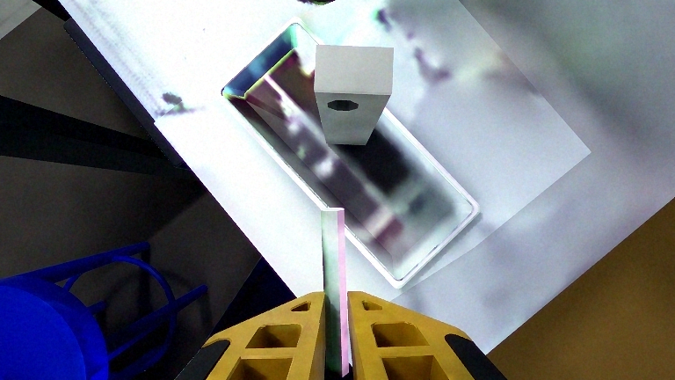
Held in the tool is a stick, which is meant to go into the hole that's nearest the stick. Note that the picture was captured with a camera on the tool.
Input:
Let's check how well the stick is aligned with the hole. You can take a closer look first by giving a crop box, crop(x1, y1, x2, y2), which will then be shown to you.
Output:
crop(220, 50, 500, 330)
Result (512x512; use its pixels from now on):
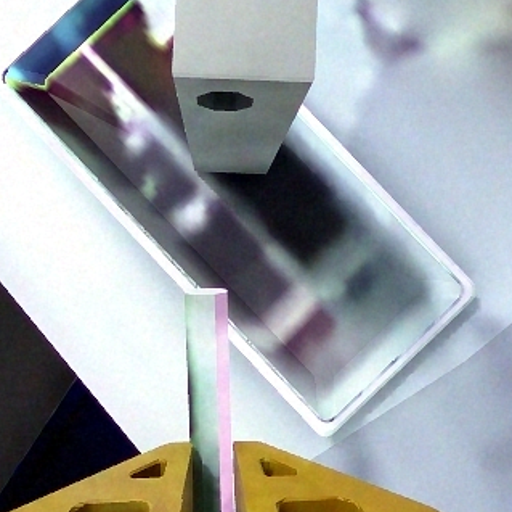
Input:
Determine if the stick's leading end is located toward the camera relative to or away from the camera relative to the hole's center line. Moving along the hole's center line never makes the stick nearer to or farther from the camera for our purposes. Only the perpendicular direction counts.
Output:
Toward
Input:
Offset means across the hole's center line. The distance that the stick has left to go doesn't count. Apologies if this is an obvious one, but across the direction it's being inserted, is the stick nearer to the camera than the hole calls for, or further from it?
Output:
nearer
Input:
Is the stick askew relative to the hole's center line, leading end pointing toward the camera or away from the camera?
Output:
Toward
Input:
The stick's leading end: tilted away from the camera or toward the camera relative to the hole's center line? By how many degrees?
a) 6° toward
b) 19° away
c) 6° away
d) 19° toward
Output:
a
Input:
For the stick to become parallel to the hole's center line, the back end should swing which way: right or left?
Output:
Left
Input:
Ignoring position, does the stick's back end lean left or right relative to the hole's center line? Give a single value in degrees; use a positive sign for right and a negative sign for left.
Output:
4
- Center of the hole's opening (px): [224, 101]
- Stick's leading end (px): [205, 291]
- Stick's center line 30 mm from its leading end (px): [211, 456]
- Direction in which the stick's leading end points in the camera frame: [-0.03, -1.00, -0.08]
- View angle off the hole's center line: 71°
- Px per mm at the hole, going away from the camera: 1.9
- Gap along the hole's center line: 35 mm
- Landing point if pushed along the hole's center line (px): [214, 96]
